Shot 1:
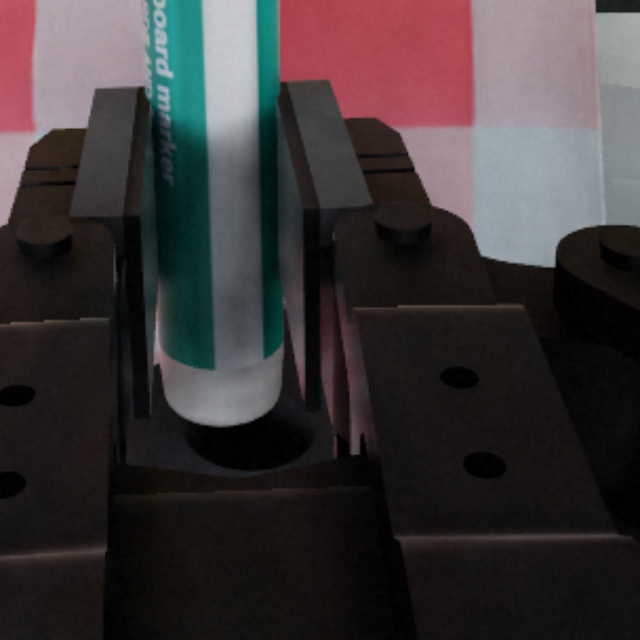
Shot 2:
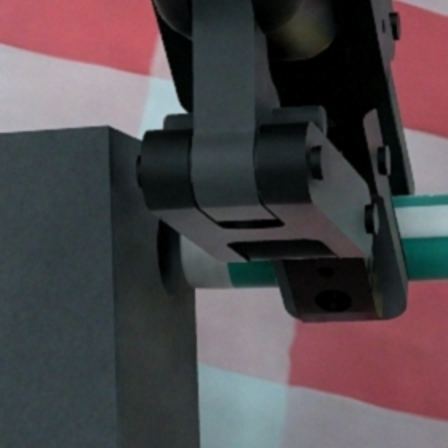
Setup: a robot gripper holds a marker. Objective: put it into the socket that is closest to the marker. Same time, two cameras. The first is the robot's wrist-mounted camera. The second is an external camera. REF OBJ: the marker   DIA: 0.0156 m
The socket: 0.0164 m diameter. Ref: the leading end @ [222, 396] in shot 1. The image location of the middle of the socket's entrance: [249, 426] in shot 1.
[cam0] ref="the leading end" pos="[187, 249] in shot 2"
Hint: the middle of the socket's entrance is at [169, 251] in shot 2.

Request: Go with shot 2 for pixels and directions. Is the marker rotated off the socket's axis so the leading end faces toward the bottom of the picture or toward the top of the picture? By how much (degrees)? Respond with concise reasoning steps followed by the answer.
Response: Leading end at [187, 249]
30 mm back along its center line: [348, 241]
If it were straight, that would be at [347, 240]
The difference has a component of 1.5 px toward the bottom of the picture
At about 5.52 px/mm, that's 1.5 / 5.52 = 0.3 mm
Its back end leans asin(0.3 / 30) = 1° that way, so its leading end points toward the top of the picture
Final answer: Up, 1°

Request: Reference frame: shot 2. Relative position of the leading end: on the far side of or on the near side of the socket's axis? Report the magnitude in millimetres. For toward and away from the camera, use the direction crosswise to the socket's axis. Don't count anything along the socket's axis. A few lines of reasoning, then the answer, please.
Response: Shot 2: leading end at [187, 249], socket at [169, 251]
Shot 1: leading end at [222, 396], socket at [249, 426]
Let g be the gap along the axis, d the offset away from shot 2's camera, and s the offset downward in shot 2
s ≈ -0.3 mm
In shot 2 it looks 3.4 mm out along the axis: 0.97 g + 0.26 d = 3.4
In shot 1 it looks -3.3 mm across the axis (right is positive): -0.69 d + 0.73 s = -3.3
Solving: g = 2.3 mm, d = 4.5 mm
Final answer: Far side, 4.5 mm

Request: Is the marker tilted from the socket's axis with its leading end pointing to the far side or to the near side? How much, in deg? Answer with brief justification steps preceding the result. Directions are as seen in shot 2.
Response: If it were straight, the marker would be seen about 75° from end-on
It's seen about 77° from end-on
Its back end leans 77 - 75 = 2° to the far side, so its leading end points to the near side
Final answer: Near side, 2°
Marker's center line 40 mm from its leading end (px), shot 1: [213, 99]
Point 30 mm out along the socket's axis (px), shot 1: [247, 211]
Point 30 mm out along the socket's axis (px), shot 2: [330, 242]
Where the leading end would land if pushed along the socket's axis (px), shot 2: [175, 250]
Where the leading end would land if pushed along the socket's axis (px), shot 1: [223, 411]

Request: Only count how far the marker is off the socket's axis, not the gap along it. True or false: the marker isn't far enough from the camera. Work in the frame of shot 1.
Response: False

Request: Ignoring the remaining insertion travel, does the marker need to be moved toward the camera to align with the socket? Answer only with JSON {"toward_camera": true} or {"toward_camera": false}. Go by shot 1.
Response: {"toward_camera": true}

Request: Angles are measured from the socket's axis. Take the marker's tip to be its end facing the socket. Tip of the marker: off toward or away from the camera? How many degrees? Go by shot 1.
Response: Toward, 2°
